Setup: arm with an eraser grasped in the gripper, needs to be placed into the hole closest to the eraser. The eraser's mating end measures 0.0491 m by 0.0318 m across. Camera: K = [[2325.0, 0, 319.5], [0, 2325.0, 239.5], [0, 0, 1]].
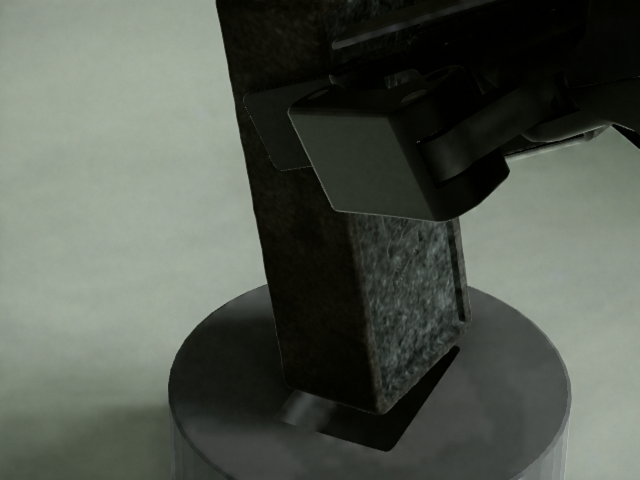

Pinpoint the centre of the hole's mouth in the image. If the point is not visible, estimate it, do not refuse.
[369, 382]
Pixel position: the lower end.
[381, 360]
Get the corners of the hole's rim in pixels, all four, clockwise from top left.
[351, 316], [462, 347], [389, 453], [272, 418]
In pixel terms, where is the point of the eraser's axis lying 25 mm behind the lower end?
[370, 286]
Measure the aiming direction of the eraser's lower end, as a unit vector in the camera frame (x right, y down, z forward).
[0.14, 0.83, 0.54]
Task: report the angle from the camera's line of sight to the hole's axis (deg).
52
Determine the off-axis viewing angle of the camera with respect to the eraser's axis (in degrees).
54
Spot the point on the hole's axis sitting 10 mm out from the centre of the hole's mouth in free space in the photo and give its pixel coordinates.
[370, 353]
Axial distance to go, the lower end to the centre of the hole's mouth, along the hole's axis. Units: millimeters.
4 mm
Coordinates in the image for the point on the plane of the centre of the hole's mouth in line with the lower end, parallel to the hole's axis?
[381, 370]
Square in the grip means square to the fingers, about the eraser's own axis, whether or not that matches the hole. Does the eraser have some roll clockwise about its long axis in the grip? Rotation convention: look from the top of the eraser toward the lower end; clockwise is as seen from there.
No
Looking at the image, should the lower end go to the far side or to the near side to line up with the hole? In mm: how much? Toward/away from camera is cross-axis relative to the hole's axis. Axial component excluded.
5 mm to the near side
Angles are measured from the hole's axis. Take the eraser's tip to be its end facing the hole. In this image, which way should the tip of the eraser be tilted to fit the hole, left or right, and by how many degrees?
Left, 8 degrees
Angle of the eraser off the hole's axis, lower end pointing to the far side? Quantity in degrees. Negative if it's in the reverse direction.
-1
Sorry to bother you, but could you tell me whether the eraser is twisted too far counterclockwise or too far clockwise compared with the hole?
Clockwise
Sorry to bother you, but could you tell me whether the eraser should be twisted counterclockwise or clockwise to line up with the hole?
Counterclockwise
